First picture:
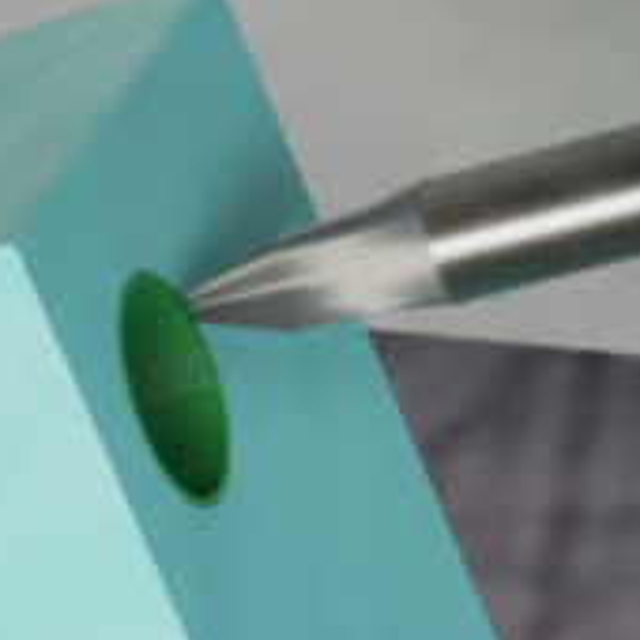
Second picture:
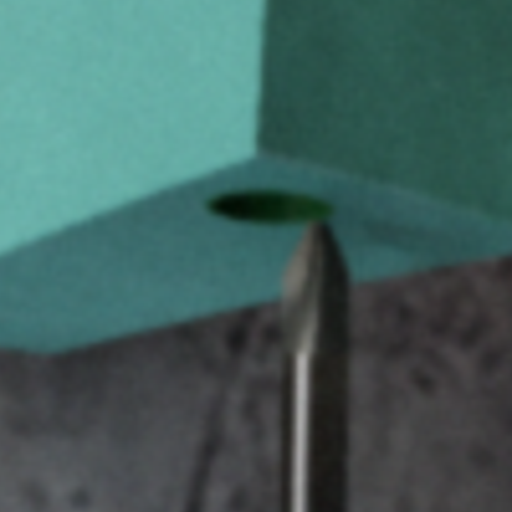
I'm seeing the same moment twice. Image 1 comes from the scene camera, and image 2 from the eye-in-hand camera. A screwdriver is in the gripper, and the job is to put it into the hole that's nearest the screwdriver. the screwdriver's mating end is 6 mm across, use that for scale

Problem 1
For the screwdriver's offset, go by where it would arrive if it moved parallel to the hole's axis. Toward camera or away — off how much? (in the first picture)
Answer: 2.6 mm away from the camera.
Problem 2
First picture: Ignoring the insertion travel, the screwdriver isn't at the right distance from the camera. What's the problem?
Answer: It's too far from the camera.
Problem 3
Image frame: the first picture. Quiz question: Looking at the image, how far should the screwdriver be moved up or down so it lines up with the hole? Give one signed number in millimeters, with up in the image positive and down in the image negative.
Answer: -3.3 mm
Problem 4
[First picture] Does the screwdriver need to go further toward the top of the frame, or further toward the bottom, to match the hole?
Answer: Further toward the bottom
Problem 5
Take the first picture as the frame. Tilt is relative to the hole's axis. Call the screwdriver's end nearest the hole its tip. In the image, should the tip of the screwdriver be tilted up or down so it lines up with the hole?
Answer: down
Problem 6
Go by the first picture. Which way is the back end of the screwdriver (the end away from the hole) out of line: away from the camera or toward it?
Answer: Away from the camera
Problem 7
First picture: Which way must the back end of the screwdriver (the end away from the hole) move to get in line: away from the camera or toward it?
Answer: Toward it
